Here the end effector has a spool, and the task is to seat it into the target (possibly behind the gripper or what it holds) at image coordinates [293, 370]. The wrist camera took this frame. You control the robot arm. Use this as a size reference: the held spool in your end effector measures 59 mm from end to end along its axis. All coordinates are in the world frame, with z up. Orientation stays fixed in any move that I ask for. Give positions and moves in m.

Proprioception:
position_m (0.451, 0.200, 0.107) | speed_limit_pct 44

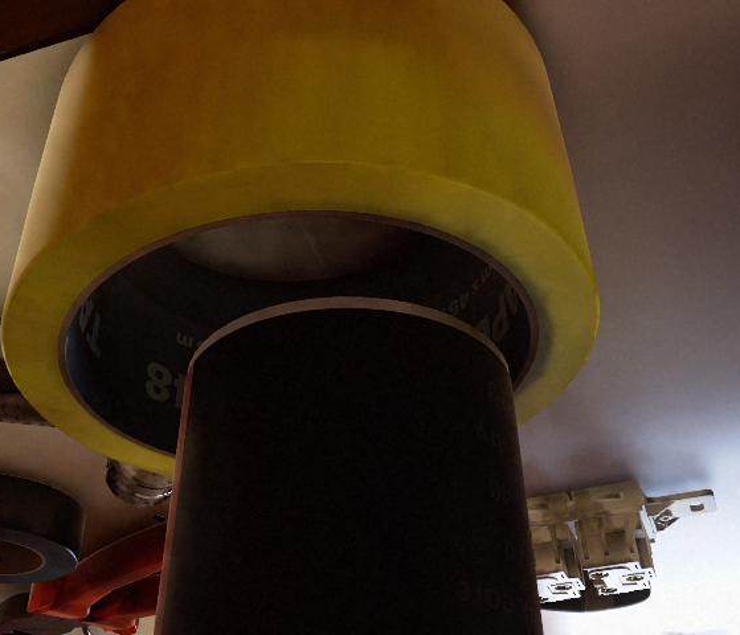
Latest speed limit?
44%
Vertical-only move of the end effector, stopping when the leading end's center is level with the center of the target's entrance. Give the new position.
(0.451, 0.200, 0.100)
